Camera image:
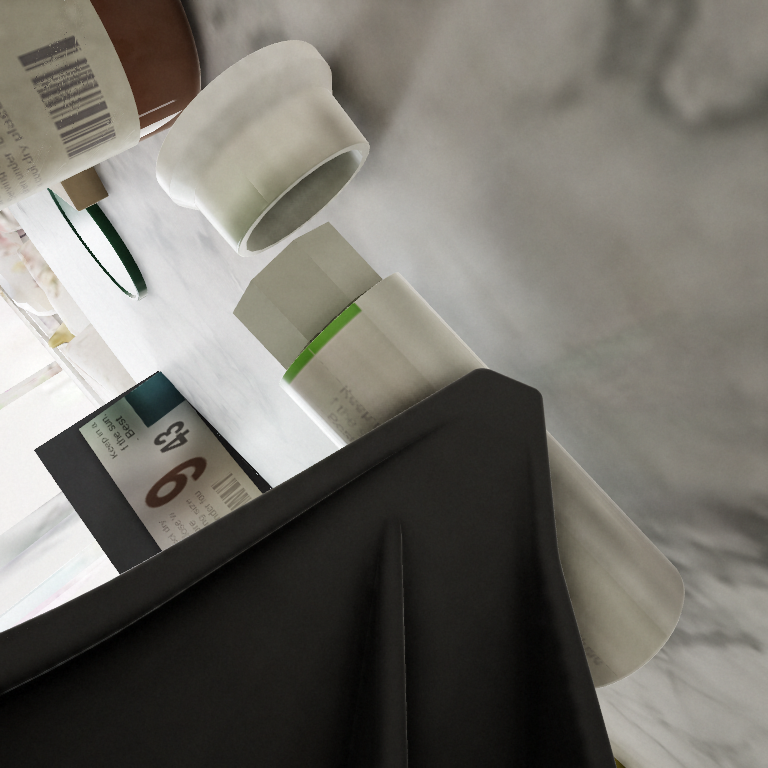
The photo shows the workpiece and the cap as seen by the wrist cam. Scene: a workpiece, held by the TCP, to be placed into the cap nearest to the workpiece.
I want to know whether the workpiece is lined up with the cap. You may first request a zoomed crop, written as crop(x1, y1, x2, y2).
crop(0, 40, 440, 480)
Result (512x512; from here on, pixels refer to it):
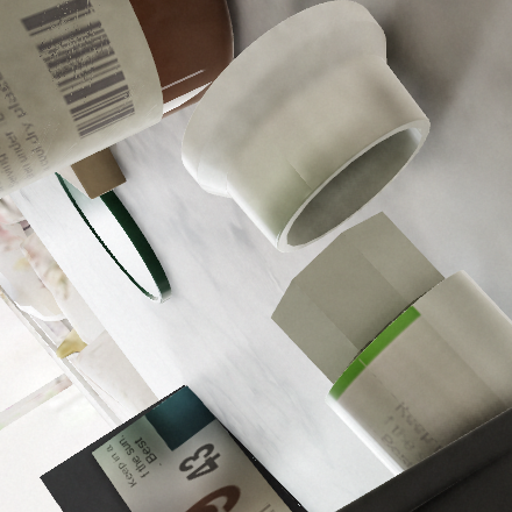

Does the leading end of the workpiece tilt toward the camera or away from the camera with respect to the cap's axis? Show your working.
Leading end at (331, 269)
30 mm back along its center line: (467, 414)
If it were straight, that would be at (457, 422)
The difference has a component of 2.2 px toward the camera
At about 0.88 px/mm, that's 2.2 / 0.88 = 2.5 mm
Its back end leans asin(2.5 / 30) = 5° that way, so its leading end points away from the camera
So: away

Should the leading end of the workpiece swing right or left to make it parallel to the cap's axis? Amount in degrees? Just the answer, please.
4° right

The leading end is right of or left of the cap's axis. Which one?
left

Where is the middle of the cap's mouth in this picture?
(355, 189)

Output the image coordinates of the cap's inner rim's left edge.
(288, 245)

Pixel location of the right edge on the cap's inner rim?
(422, 132)

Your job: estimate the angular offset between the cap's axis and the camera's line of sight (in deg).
77

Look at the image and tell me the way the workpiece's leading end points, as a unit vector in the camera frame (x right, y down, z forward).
[-0.68, -0.73, -0.01]
